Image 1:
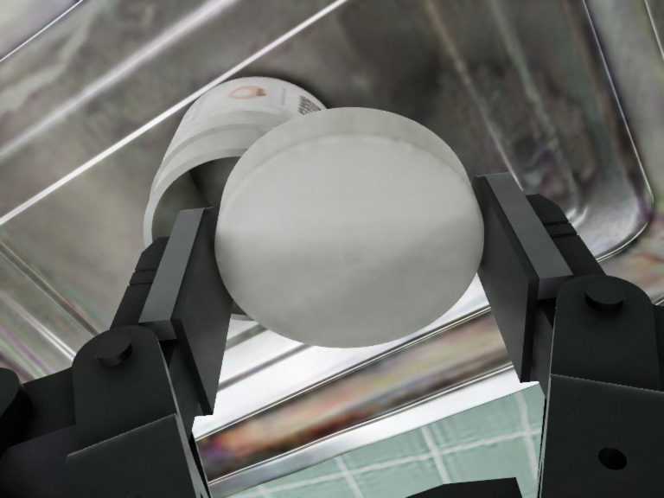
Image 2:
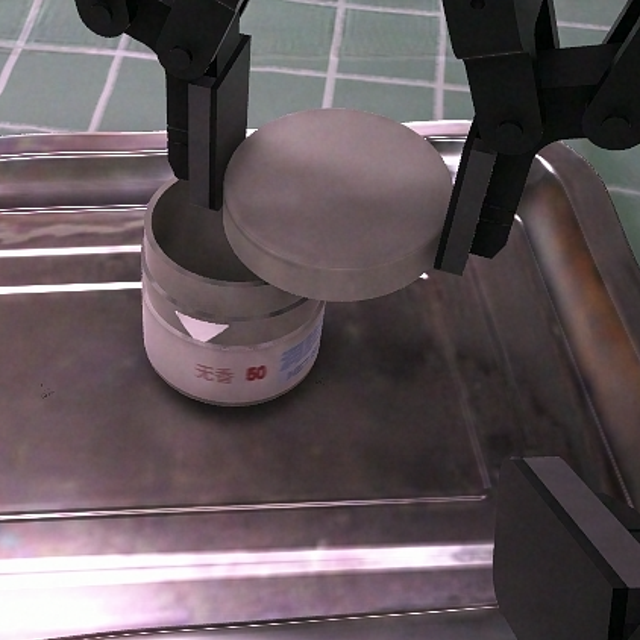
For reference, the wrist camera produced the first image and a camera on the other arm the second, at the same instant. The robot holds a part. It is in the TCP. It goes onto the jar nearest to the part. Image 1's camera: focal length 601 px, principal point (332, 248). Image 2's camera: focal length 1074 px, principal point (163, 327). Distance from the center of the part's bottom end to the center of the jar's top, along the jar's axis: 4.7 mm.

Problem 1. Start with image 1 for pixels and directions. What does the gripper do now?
Swing the part's back end 4.4° toward the camera, pivoting on its leading end. Move the part 21 mm left and 9 mm away from the camera. Then push it straight on.
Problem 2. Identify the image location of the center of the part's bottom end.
(347, 223)
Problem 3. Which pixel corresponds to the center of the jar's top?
(247, 242)
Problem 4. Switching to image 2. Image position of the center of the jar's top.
(236, 220)
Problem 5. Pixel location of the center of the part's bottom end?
(333, 216)
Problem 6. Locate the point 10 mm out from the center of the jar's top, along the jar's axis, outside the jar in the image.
(238, 189)
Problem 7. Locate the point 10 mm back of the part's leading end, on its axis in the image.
(337, 187)
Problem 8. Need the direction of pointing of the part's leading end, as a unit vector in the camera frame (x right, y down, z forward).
[0.04, 0.61, 0.79]
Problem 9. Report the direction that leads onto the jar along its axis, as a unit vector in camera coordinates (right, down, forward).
[0.01, 0.67, 0.74]
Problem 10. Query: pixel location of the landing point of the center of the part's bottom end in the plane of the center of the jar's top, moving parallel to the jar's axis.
(331, 231)
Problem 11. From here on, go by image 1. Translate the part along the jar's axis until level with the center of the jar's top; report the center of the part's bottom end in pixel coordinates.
(346, 212)
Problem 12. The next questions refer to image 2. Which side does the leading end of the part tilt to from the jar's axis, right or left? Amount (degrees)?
Right, 1.1°
